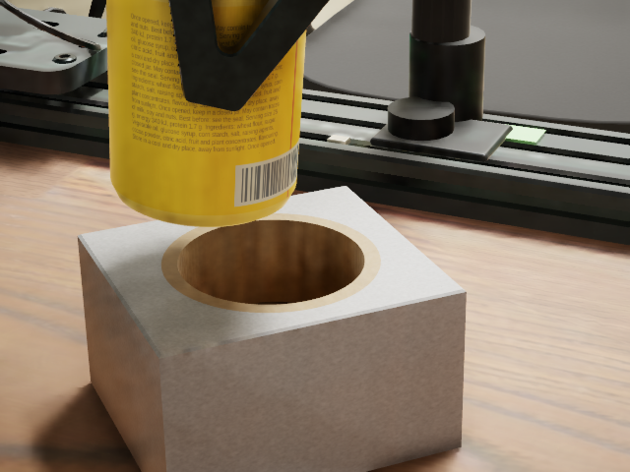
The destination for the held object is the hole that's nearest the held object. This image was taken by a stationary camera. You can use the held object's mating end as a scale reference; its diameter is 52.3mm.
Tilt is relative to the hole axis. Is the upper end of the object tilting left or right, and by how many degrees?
Right, 4 degrees
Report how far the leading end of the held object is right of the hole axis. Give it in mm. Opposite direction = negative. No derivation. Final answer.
-17.9
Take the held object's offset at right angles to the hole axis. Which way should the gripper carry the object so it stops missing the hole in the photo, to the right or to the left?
It should carry it to the right.
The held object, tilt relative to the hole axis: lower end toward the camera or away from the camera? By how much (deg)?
Toward, 1°
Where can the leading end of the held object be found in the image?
(203, 194)
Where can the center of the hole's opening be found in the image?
(271, 259)
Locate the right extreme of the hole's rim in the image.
(366, 255)
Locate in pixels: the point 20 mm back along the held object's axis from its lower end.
(204, 125)
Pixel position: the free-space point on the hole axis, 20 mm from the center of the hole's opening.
(269, 194)
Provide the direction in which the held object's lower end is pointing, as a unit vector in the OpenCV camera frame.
[-0.05, 0.91, 0.41]
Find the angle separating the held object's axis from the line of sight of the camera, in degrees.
67°
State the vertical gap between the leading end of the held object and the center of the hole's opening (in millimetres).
20.3 mm
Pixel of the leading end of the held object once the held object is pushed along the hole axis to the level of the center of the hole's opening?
(206, 261)
